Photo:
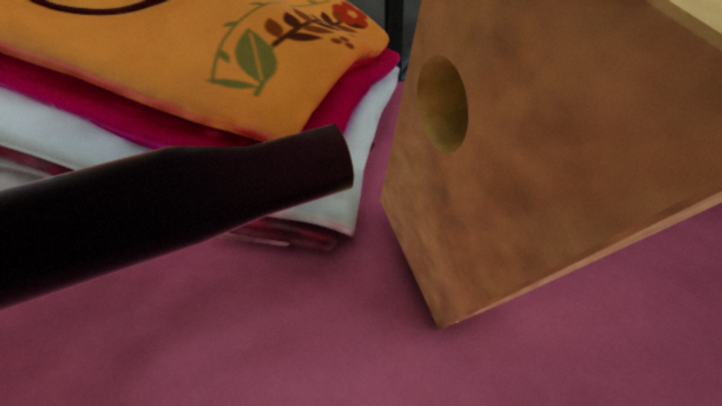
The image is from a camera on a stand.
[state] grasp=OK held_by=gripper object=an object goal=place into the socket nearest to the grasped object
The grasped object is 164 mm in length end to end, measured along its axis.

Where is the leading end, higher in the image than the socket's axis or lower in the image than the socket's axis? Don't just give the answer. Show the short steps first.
Leading end at (344, 155), socket at (439, 106)
Gap along the axis ≈ 25.3 mm
Pushed straight in, it lands at (429, 134)
Its miss has a component of 24.5 px down in the image
Scale that way ≈ 3.8 px/mm
Offset = 24.5 / 3.8 = 6.4 mm
Answer: Lower

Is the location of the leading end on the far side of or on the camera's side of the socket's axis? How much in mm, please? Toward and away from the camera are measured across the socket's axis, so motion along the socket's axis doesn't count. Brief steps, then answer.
Leading end at (344, 155), socket at (439, 106)
Gap along the axis ≈ 25.3 mm
Pushed straight in, it lands at (429, 134)
Its miss has a component of 14.9 px away from the camera
Scale that way ≈ 1.88 px/mm
Offset = 14.9 / 1.88 = 7.9 mm
Answer: 7.9 mm to the far side

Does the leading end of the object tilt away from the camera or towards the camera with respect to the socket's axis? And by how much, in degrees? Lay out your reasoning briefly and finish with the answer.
If it were straight, the object would be seen about 78° from end-on
It's seen about 78° from end-on
Its tail end leans 78 - 78 = 0°
Answer: 0 degrees

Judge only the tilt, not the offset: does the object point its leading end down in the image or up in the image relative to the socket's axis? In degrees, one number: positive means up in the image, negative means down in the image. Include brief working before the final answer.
Leading end at (344, 155)
50 mm back along its center line: (139, 210)
If it were straight, that would be at (138, 207)
The difference has a component of 2.9 px down in the image
At about 4.43 px/mm, that's 2.9 / 4.43 = 0.7 mm
Its tail end leans asin(0.7 / 50) = 1° that way, so its leading end points up in the image
Answer: +1
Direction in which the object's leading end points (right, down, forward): [0.94, -0.29, 0.21]
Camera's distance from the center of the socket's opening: 8.2 cm
